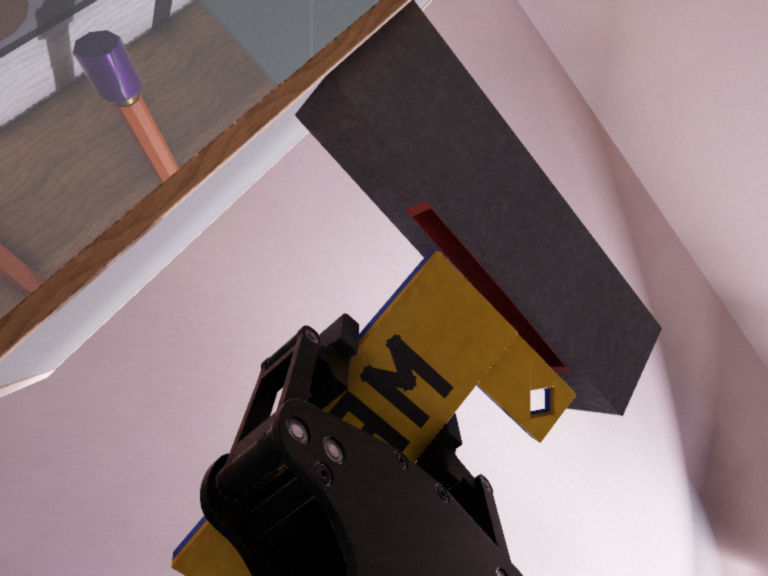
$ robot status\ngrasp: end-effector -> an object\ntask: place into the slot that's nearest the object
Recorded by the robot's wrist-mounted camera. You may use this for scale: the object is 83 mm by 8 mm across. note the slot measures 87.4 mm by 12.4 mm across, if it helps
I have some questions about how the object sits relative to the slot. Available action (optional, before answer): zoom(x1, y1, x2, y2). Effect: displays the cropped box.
zoom(320, 160, 730, 570)
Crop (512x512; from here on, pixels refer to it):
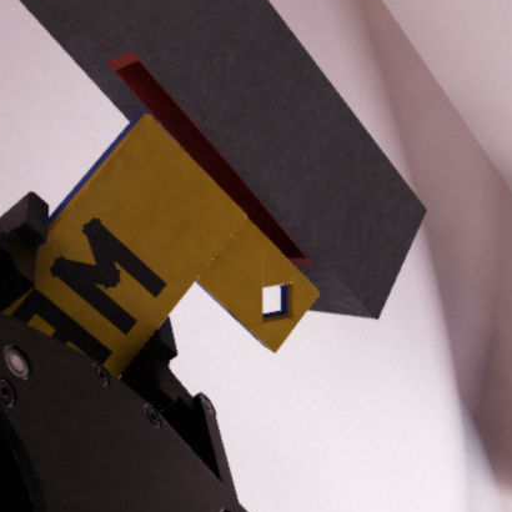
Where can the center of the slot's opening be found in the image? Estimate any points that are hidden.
(216, 168)
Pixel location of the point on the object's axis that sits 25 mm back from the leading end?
(183, 273)
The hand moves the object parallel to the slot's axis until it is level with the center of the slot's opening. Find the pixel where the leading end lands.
(250, 182)
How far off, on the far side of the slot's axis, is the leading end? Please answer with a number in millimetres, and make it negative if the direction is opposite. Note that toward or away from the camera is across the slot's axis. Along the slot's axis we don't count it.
-3.0
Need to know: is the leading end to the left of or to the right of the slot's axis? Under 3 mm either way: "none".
Right
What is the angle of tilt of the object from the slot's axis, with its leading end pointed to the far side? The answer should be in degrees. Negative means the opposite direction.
-14
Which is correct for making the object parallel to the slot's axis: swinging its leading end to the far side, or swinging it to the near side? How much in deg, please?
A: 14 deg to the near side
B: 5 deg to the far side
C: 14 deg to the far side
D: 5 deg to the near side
C
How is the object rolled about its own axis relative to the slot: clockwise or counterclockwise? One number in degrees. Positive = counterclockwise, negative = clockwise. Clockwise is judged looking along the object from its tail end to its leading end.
0
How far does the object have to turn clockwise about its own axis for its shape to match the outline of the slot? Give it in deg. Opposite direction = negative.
0
